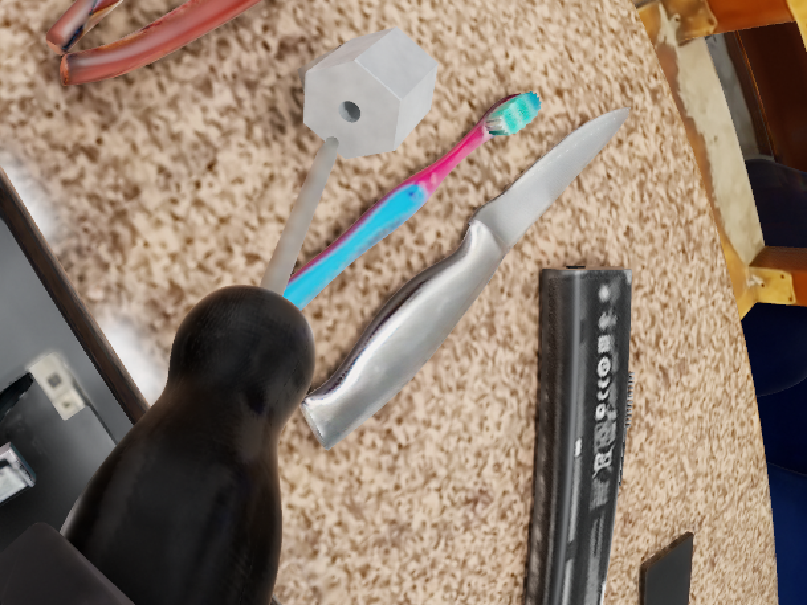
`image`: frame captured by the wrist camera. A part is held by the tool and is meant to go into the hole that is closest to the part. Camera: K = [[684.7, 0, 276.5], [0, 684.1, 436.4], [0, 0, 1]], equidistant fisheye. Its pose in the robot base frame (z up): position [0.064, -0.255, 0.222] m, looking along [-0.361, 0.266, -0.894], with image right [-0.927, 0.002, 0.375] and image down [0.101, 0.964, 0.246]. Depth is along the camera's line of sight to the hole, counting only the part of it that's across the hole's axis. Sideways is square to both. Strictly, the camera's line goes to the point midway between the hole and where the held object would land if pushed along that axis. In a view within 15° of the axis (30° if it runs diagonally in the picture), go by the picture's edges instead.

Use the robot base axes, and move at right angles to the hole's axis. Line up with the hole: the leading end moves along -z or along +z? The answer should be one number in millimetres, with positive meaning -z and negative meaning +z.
-5.7
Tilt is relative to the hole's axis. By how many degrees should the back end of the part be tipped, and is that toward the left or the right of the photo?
10°, toward the left.
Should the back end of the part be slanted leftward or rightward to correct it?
It should be slanted leftward.
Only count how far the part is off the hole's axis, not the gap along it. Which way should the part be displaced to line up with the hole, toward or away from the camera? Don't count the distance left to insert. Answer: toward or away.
toward
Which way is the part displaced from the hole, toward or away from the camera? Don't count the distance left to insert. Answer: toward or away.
away
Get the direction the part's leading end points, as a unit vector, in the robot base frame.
[-0.52, -0.58, -0.63]
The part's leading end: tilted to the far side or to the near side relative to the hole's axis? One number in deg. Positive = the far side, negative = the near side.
12
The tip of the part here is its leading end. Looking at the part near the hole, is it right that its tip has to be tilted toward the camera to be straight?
Yes
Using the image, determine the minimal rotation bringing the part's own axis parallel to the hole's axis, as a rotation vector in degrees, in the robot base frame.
[-6, 13, -7]
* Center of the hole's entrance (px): [349, 111]
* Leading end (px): [333, 138]
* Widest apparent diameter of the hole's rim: 24 px
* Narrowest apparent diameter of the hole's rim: 19 px
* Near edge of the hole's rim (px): [356, 104]
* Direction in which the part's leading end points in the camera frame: [0.24, -0.77, 0.59]
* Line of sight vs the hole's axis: 36 degrees
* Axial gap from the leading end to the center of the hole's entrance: 4.5 mm
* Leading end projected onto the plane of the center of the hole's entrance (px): [341, 131]
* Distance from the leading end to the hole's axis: 7.4 mm
